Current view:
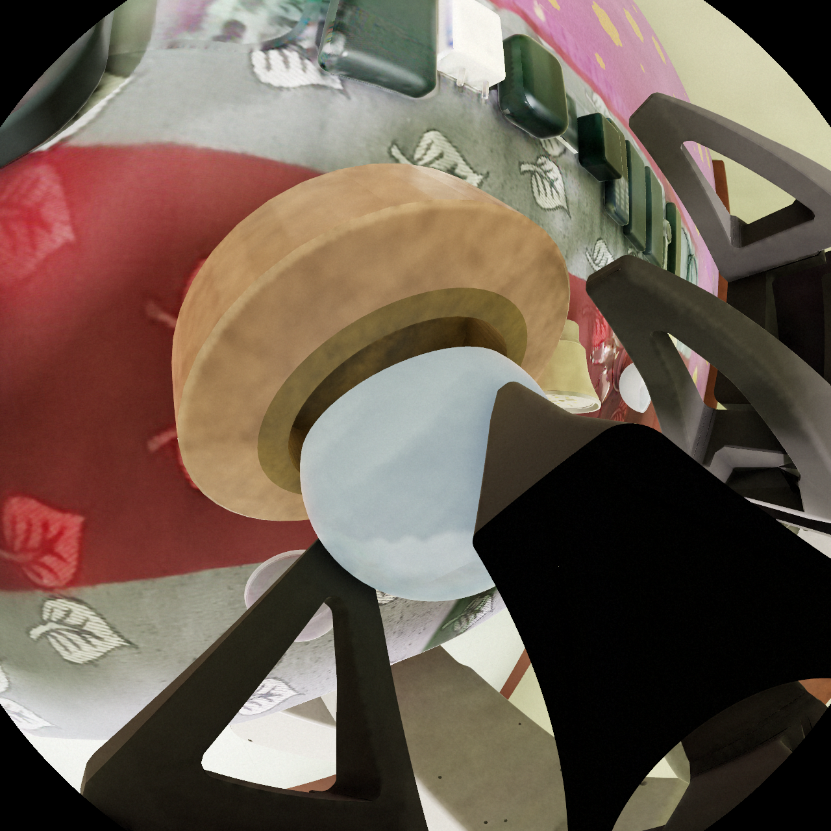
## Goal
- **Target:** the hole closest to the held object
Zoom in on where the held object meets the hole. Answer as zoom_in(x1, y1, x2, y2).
zoom_in(180, 200, 670, 690)
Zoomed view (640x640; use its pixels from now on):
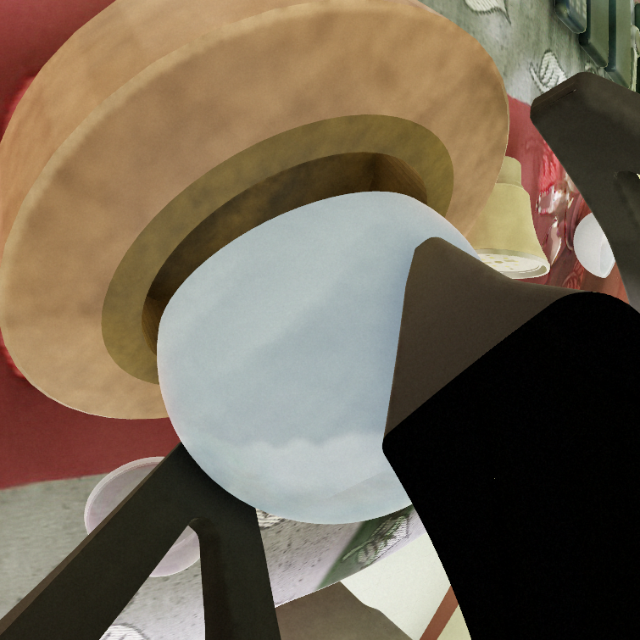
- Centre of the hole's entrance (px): (297, 280)
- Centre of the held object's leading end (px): (305, 296)
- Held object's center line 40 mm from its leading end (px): (403, 492)
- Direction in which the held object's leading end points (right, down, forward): [-0.41, -0.80, 0.45]
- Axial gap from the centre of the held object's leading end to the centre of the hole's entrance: 4.2 mm
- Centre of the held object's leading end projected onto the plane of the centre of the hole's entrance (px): (294, 280)
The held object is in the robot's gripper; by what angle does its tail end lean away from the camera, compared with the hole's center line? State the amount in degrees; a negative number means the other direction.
1
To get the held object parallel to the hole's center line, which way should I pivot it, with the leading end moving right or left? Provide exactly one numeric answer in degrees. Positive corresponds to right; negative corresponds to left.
-5
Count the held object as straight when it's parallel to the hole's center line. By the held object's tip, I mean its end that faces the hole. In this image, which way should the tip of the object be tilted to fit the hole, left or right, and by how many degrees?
Left, 5 degrees
